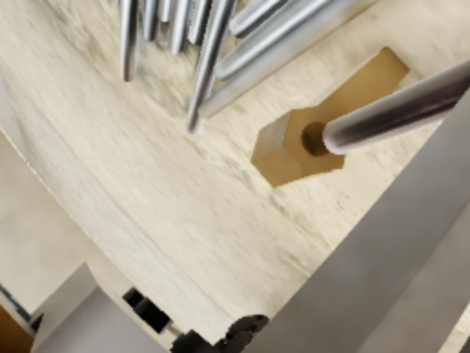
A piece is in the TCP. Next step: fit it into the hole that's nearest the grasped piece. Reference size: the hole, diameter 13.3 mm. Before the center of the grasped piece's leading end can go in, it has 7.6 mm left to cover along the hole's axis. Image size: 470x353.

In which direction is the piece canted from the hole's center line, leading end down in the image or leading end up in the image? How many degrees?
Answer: up, 2°
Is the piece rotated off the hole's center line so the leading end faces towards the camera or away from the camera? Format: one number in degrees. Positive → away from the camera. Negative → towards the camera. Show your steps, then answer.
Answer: If it were straight, the piece would be seen about 31° from end-on
It's seen about 28° from end-on
Its rear end leans 31 - 28 = 3° towards the camera, so its leading end points away from the camera
Answer: +3
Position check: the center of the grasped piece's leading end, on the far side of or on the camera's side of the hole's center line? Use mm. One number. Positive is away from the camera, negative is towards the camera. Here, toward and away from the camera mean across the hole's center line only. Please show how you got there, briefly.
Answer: Leading end at (337, 137), hole at (318, 139)
Gap along the axis ≈ 7.6 mm
Pushed straight in, it lands at (327, 141)
Its miss has a component of 7.6 px away from the camera
Scale that way ≈ 2.38 px/mm
Offset = 7.6 / 2.38 = 3.2 mm
Answer: +3.2
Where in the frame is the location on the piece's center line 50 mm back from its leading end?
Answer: (416, 106)
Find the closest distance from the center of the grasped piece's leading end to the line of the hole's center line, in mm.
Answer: 4.0 mm
